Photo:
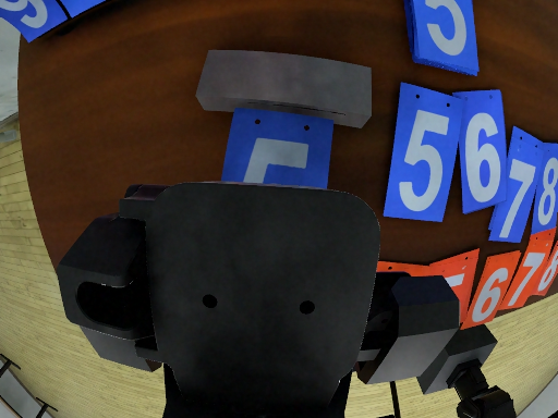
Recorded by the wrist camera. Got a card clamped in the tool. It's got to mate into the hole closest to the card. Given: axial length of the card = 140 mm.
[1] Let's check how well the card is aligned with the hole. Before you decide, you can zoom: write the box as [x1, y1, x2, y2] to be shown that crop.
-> [180, 40, 410, 270]
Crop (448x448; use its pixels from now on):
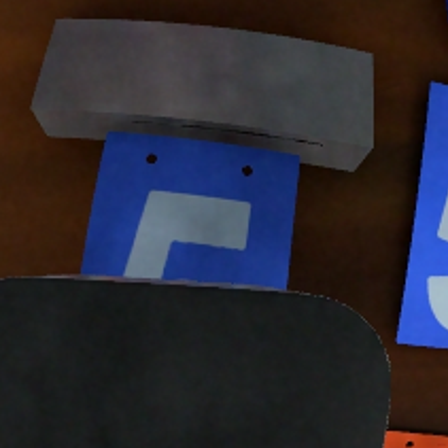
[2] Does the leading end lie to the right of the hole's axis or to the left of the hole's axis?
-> left
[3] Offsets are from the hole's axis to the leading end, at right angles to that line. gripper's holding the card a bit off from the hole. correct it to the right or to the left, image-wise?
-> to the right
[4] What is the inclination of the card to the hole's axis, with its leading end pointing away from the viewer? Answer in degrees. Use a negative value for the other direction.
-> +0.8
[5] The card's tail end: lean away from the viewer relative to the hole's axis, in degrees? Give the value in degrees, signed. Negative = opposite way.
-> -0.8
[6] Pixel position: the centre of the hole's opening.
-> [224, 130]
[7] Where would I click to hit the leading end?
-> [203, 138]
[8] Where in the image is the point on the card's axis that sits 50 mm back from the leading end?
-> [188, 258]
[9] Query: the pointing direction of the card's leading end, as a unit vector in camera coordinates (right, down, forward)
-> [0.11, -0.99, 0.09]
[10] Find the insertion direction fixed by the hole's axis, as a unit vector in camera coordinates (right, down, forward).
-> [0.12, -0.99, 0.08]
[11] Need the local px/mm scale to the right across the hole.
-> 2.5
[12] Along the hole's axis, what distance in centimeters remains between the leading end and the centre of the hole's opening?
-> 0.4 cm
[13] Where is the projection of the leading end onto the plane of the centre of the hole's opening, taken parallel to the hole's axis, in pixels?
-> [204, 130]
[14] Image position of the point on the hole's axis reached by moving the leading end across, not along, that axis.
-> [223, 138]
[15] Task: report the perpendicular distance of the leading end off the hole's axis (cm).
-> 0.9 cm
